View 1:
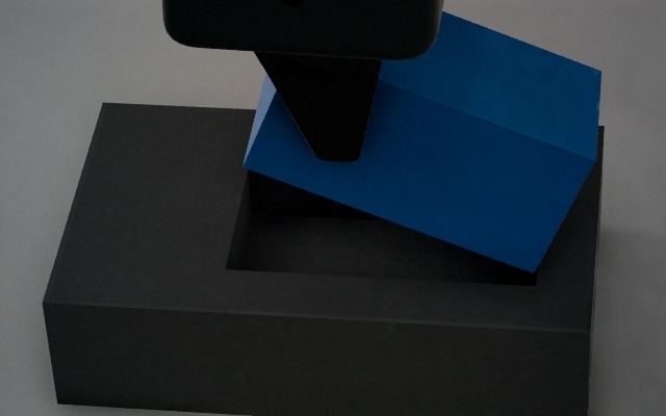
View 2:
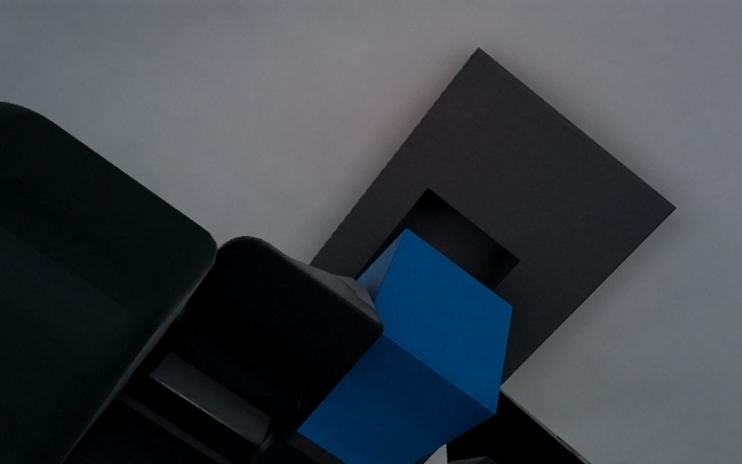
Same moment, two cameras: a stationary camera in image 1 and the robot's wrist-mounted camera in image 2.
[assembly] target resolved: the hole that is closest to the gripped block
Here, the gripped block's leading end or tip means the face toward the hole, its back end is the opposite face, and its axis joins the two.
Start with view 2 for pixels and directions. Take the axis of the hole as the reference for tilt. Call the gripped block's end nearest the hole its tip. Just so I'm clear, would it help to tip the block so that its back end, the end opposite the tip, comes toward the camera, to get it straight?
Yes
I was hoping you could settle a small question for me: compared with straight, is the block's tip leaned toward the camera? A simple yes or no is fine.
Yes
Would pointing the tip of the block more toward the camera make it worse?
Yes
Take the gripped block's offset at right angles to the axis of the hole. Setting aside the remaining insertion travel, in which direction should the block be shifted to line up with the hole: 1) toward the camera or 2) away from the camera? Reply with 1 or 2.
1
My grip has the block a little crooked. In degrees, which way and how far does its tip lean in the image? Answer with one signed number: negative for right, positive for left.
-6°
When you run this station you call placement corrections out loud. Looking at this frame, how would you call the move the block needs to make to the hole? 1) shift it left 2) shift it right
2
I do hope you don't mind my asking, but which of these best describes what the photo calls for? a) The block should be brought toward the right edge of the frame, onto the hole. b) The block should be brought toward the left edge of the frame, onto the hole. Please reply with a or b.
a
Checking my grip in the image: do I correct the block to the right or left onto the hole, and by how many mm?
Right, 3.5 mm
